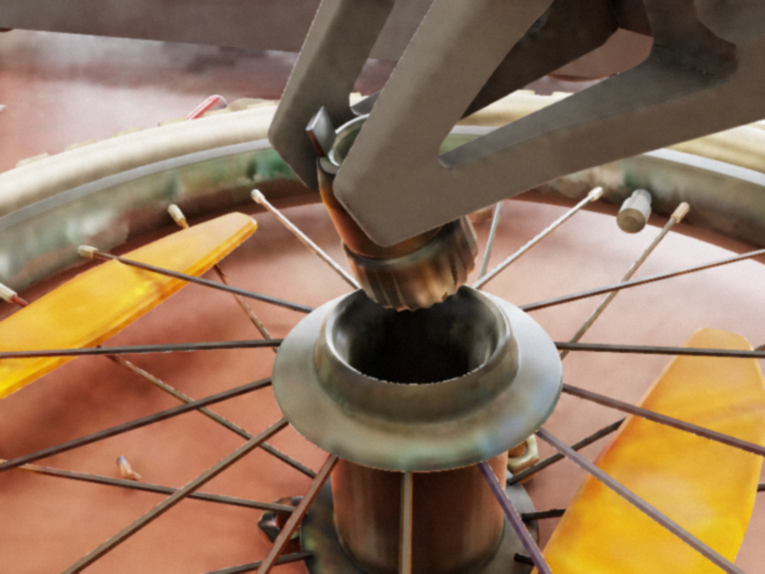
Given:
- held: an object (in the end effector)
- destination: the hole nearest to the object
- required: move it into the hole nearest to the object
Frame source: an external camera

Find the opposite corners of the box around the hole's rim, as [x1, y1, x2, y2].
[330, 279, 501, 382]
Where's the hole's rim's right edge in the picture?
(501, 324)
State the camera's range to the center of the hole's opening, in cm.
15.0 cm
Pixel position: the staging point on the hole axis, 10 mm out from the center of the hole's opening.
(414, 283)
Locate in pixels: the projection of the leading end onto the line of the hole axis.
(414, 272)
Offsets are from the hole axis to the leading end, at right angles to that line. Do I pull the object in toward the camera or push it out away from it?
Pull it in toward the camera, 1.3 mm.
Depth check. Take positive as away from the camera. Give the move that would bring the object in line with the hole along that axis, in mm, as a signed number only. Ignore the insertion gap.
-1.3
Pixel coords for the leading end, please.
(421, 268)
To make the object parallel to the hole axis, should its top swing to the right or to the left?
Right
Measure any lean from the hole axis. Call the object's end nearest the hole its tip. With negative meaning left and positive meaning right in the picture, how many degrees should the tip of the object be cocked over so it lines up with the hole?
-17°
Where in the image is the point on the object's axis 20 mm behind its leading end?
(386, 191)
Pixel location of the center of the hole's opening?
(415, 325)
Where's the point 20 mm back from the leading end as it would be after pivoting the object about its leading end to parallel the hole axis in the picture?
(420, 173)
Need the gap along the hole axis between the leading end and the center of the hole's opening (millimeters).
12.5 mm
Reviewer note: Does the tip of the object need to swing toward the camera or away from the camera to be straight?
The tip needs to swing 13° toward the camera.
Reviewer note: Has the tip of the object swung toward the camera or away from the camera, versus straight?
The tip has swung 13° away from the camera.
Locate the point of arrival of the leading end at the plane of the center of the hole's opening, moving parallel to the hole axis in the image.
(422, 321)
